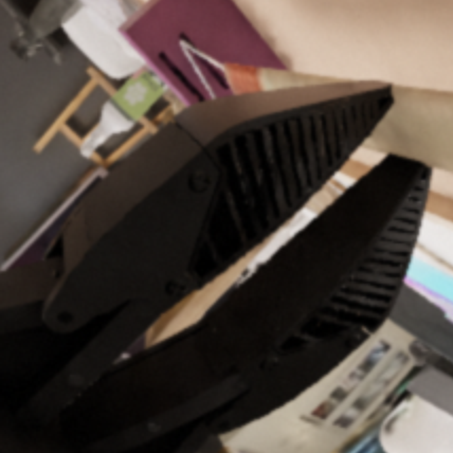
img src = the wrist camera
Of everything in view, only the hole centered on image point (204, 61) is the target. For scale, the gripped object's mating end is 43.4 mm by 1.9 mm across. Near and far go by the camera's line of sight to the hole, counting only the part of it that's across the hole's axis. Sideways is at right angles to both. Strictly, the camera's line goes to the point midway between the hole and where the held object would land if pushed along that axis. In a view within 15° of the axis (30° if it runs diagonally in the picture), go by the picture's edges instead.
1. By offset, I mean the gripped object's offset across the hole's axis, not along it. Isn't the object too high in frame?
No

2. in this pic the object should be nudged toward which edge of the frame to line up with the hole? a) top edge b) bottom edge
a

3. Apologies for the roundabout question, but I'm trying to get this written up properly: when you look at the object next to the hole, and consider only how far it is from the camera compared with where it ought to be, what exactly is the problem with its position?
It's too close to the camera

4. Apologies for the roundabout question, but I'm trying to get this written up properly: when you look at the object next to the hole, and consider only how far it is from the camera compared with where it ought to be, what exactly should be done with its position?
Move it farther from the camera

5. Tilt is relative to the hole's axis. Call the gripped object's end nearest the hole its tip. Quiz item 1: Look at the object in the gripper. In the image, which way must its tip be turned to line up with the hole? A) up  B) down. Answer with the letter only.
A

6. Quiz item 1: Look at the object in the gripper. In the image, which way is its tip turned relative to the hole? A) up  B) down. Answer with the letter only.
B

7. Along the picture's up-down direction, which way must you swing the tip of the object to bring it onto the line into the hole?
Upward

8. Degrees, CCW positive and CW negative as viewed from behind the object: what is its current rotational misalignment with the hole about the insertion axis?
-11°

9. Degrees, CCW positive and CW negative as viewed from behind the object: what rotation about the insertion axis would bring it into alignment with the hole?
11°

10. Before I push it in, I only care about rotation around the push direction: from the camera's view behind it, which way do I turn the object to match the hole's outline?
Counterclockwise

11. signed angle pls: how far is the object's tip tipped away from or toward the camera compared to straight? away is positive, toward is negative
+2°

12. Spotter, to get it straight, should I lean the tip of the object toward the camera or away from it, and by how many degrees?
Toward the camera, 2°
